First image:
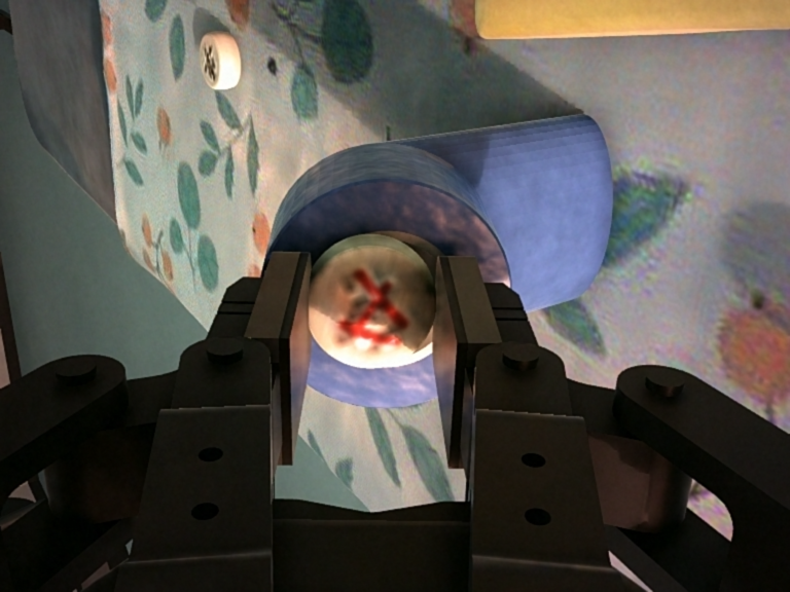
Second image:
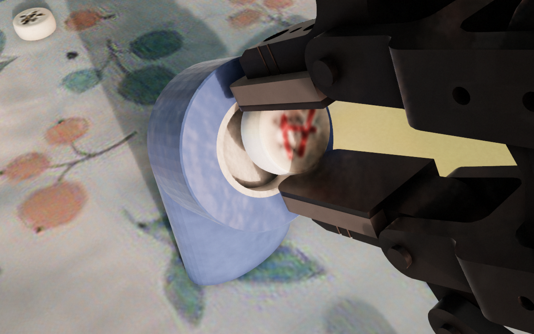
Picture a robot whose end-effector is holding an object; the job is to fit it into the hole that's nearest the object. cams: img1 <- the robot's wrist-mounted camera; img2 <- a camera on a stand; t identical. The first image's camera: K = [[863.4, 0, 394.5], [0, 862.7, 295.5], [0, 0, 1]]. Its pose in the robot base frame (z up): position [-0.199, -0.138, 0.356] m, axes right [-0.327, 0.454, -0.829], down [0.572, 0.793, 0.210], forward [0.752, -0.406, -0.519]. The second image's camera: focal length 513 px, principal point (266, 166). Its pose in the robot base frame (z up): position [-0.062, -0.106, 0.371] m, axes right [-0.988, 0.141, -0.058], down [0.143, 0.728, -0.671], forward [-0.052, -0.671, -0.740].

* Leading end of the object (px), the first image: (370, 292)
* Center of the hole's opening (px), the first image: (386, 301)
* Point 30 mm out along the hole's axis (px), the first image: (393, 378)
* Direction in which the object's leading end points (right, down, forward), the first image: [-0.03, -0.31, 0.95]
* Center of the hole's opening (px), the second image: (264, 145)
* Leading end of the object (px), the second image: (274, 129)
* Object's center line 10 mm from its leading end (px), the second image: (298, 128)
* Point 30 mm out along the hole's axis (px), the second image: (332, 154)
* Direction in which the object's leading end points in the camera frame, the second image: [-0.60, -0.04, 0.80]
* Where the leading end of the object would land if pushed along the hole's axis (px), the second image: (268, 128)
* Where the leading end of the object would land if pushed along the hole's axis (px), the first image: (369, 286)

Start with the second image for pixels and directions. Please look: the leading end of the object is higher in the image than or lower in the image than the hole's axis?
Higher

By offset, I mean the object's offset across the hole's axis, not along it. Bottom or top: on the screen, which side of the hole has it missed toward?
top

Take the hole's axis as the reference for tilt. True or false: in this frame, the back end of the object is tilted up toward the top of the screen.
True

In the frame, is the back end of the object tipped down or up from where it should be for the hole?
up

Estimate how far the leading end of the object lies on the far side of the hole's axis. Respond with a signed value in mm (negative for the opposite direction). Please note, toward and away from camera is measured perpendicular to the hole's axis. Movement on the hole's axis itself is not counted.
0.8

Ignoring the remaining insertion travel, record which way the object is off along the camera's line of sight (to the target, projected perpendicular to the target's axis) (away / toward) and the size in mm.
Away, 0.8 mm

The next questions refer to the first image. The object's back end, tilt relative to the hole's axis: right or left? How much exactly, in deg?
0°
